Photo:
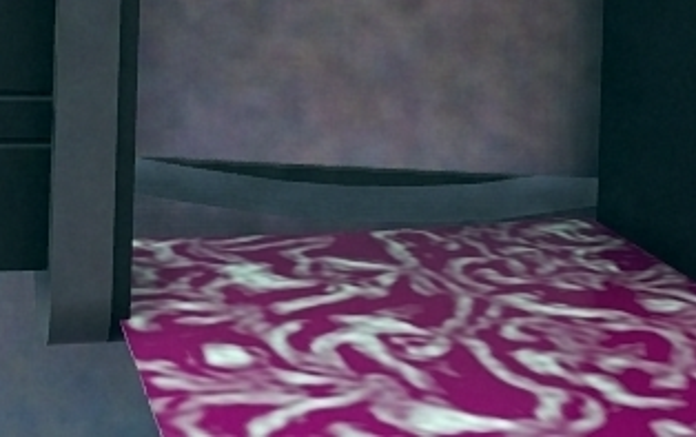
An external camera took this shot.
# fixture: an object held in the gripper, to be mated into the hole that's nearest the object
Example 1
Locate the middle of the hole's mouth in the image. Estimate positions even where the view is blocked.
(348, 193)
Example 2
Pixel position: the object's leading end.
(355, 230)
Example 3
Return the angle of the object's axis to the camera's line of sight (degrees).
25 degrees
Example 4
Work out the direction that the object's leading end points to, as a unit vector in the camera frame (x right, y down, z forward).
[-0.27, -0.11, 0.96]
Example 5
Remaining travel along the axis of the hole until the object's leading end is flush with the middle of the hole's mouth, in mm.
12 mm
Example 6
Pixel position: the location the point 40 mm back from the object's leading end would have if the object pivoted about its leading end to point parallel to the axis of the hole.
(378, 381)
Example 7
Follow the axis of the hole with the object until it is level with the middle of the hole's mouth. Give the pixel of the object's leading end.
(351, 200)
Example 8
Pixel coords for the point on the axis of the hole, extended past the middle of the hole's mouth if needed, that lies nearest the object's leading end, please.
(353, 223)
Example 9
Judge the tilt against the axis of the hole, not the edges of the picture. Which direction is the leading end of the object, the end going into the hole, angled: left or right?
left
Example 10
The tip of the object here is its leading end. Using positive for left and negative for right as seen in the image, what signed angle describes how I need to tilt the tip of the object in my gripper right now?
-15°
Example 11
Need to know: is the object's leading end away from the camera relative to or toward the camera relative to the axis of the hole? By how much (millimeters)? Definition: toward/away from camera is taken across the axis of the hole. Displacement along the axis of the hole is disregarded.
away, 1 mm
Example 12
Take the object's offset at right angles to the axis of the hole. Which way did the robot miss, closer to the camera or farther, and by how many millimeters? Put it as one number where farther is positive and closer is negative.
+1 mm
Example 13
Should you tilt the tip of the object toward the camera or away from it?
away
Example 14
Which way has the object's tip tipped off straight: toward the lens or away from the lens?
Toward the lens, by 3°.
